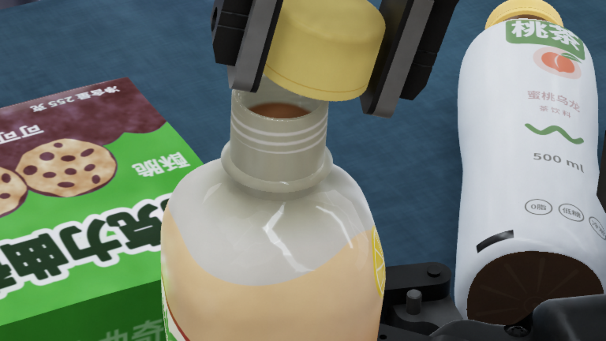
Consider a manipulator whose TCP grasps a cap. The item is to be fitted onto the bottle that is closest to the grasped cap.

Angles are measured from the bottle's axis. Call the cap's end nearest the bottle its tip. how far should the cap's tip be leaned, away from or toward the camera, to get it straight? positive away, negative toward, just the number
+3°
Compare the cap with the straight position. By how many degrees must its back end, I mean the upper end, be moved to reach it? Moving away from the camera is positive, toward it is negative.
-3°
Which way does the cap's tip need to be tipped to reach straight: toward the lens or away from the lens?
Away from the lens, by 3°.
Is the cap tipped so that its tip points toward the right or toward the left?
Its tip points toward the left.
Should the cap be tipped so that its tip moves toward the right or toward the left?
Its tip should move toward the right.
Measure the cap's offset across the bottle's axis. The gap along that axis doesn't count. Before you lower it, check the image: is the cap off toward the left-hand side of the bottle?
No
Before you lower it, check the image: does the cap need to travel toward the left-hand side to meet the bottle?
Yes
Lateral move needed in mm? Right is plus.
-7.7 mm
